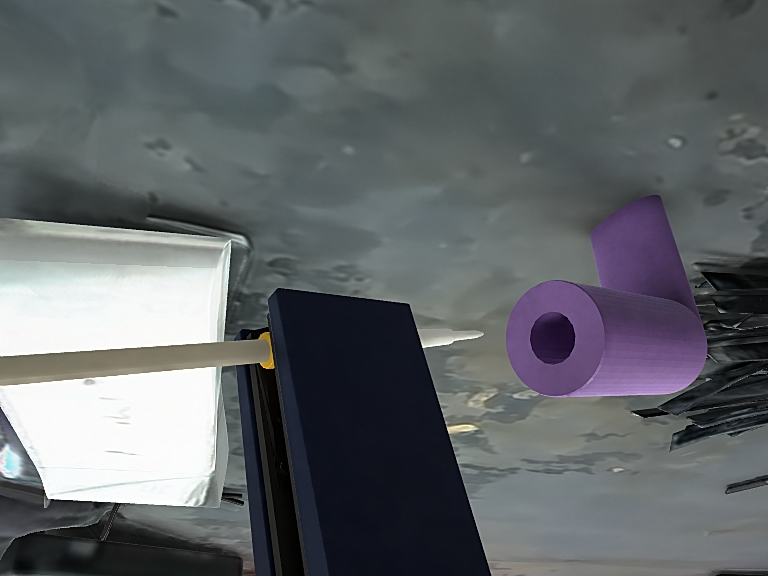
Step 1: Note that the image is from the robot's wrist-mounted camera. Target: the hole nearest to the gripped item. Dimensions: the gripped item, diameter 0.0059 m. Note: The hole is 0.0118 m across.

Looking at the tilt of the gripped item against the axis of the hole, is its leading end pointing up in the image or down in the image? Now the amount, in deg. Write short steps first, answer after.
Leading end at (482, 333)
50 mm back along its center line: (275, 349)
If it were straight, that would be at (284, 318)
The difference has a component of 31.8 px down in the image
At about 6.13 px/mm, that's 31.8 / 6.13 = 5.2 mm
Its back end leans asin(5.2 / 50) = 6° that way, so its leading end points up in the image
Answer: up, 6 deg
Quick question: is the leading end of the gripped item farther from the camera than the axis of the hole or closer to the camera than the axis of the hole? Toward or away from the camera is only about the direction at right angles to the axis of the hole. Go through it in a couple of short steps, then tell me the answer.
Leading end at (482, 333), hole at (552, 338)
Gap along the axis ≈ 18.3 mm
Pushed straight in, it lands at (533, 337)
Its miss has a component of 18.3 px farther from the camera
Scale that way ≈ 3.71 px/mm
Offset = 18.3 / 3.71 = 4.9 mm
Answer: farther
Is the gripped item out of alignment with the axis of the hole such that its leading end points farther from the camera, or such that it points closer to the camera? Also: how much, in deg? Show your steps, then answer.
If it were straight, the gripped item would be seen about 40° from end-on
It's seen about 43° from end-on
Its back end leans 43 - 40 = 3° farther from the camera, so its leading end points closer to the camera
Answer: closer, 3 deg
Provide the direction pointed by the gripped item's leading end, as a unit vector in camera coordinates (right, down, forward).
[0.78, -0.01, 0.63]
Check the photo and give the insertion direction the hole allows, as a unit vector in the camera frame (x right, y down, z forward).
[0.74, 0.09, 0.66]
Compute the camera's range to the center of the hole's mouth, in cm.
15.3 cm
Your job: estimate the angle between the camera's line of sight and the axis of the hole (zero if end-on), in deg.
34 deg
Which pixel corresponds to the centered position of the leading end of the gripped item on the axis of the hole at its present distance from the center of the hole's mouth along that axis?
(501, 334)
